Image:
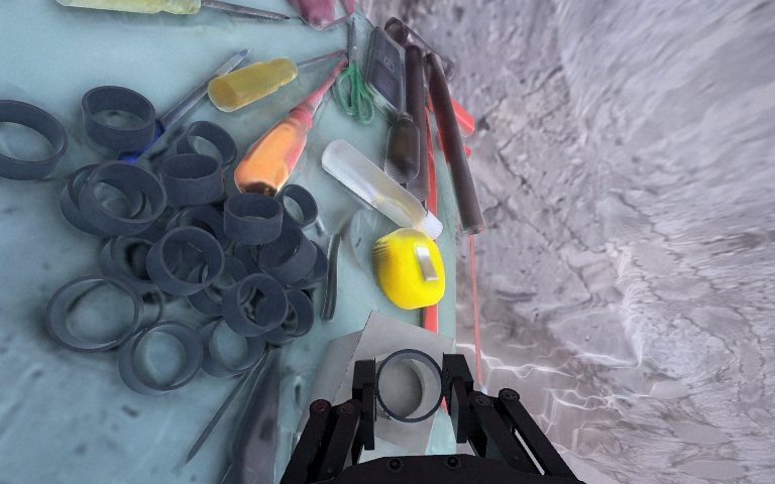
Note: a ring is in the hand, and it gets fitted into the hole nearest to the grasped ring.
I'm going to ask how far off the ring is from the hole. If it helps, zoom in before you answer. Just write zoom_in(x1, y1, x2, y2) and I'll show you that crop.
zoom_in(330, 304, 510, 484)
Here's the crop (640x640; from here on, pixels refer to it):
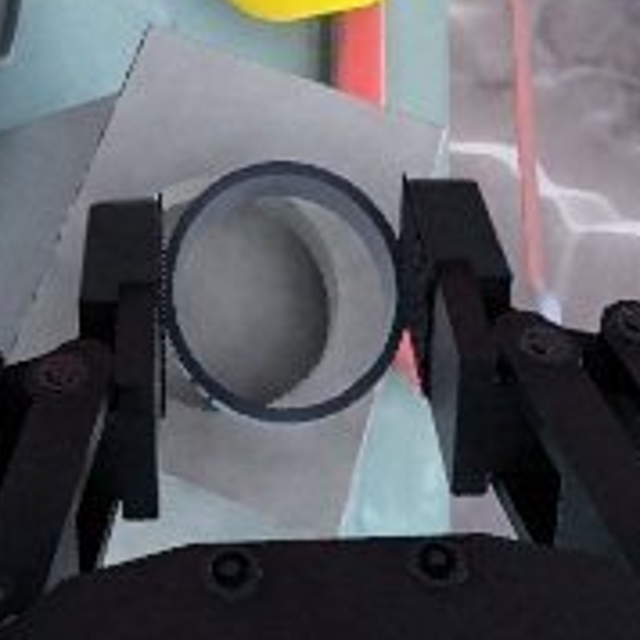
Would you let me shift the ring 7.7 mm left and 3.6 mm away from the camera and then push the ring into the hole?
No. Swing the ring's tail end 11° away from the camera, pivoting on its leading end. Then make that move, and guide it straight in.
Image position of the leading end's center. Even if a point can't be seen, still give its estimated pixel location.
[280, 301]
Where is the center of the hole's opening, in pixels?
[222, 288]
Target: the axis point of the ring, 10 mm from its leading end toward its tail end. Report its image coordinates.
[283, 291]
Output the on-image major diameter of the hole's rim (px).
239
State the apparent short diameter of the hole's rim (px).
230
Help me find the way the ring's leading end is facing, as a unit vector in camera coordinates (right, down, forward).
[0.01, 0.45, 0.89]
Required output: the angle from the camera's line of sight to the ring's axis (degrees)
7
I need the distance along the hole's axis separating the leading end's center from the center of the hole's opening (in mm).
14.3
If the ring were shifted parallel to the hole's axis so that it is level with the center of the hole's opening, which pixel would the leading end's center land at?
[268, 333]
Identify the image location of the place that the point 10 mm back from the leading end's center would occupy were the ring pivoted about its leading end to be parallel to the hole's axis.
[289, 276]
